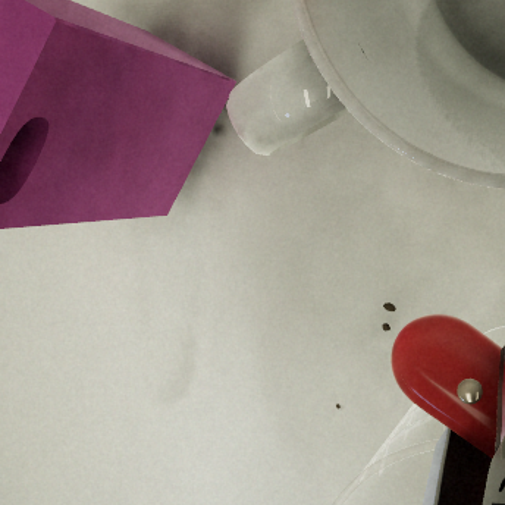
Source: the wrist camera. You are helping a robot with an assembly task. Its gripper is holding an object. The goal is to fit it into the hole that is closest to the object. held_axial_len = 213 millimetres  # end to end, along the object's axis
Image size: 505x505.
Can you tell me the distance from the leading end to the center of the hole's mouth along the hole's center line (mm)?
79.9
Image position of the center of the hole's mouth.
[19, 160]
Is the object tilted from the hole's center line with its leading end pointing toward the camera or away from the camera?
away
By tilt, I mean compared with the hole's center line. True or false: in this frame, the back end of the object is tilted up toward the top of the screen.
False
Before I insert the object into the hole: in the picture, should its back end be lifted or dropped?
Lifted
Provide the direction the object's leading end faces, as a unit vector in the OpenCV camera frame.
[-0.81, -0.58, 0.08]
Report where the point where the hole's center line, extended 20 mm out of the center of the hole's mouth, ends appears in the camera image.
[109, 211]
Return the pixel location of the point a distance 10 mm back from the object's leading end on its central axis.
[442, 363]
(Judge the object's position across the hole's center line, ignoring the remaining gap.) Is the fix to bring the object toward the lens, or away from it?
Away from the lens, 2.9 mm.
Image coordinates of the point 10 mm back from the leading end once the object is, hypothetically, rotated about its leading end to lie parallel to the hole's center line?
[445, 358]
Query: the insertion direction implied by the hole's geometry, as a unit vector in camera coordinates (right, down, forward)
[-0.87, -0.49, 0.02]
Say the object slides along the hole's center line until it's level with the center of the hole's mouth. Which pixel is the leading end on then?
[33, 125]
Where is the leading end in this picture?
[399, 332]
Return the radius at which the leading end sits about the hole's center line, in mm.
7.7
